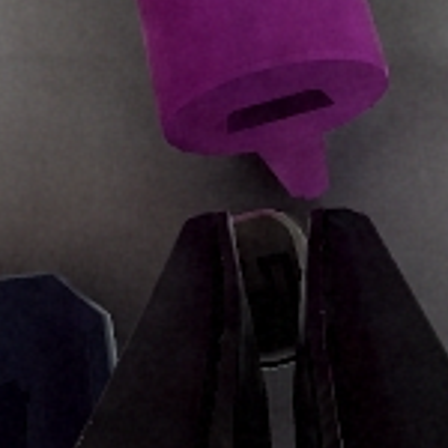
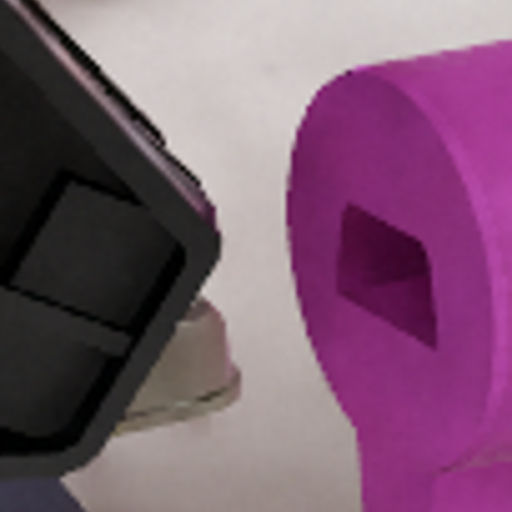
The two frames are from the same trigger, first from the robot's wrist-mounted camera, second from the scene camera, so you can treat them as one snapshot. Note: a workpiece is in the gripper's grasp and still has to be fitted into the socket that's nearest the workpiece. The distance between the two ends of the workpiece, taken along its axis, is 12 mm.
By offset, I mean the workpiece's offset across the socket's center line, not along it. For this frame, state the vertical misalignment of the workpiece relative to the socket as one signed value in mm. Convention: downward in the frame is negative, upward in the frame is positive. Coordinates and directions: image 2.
-1.2 mm
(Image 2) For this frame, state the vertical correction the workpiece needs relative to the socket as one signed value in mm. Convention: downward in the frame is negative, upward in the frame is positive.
+1.2 mm
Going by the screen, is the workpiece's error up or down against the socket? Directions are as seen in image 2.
The error is down on the screen.
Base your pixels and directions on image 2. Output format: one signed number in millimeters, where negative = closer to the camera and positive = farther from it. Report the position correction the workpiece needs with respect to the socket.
-5.1
